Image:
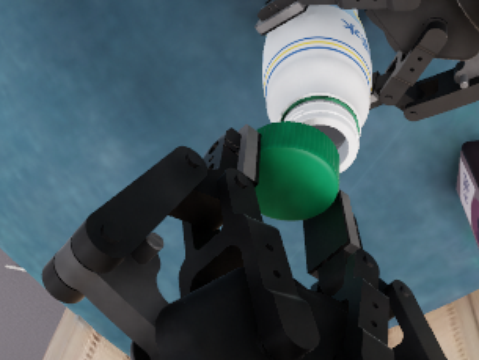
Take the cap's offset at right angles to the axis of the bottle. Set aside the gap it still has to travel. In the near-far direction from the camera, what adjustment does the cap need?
Move it farther from the camera.

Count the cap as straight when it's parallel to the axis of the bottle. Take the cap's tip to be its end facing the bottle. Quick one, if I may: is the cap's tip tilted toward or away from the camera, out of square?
Toward

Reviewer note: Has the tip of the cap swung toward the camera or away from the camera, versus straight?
The tip has swung 3° toward the camera.

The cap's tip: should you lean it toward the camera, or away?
away

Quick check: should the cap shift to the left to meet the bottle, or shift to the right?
It should shift to the right.

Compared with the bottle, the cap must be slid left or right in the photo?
Right
